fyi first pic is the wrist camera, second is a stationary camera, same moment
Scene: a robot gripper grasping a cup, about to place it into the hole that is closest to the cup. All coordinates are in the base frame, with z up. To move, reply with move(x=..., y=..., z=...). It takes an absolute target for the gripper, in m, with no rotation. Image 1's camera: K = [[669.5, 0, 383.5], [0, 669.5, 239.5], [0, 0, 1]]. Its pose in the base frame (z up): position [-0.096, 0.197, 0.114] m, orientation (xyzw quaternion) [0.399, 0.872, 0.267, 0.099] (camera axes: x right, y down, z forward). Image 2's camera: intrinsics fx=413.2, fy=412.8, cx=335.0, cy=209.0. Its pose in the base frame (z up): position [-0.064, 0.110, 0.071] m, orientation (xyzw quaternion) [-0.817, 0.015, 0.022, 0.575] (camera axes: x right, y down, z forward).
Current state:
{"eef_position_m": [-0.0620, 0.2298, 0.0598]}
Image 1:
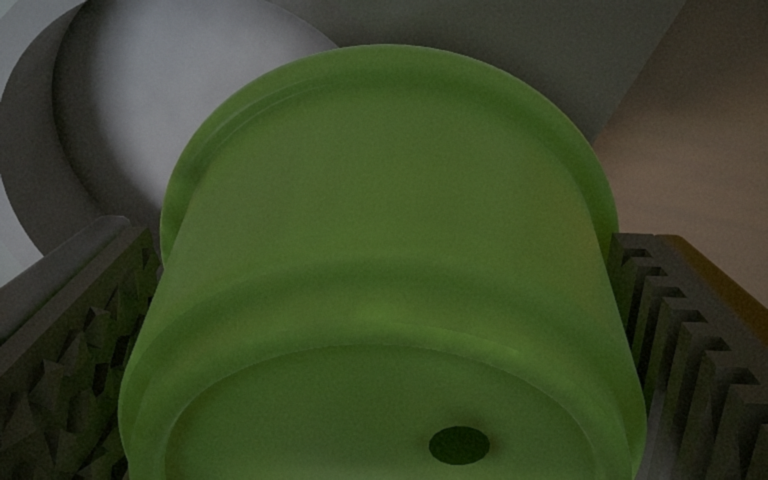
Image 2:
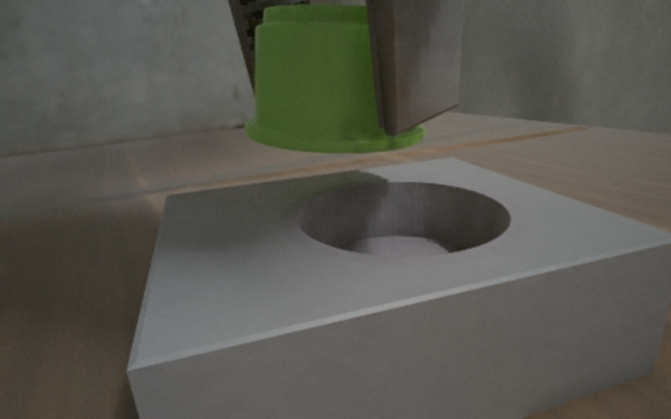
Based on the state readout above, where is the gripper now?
[-0.0620, 0.2298, 0.0598]
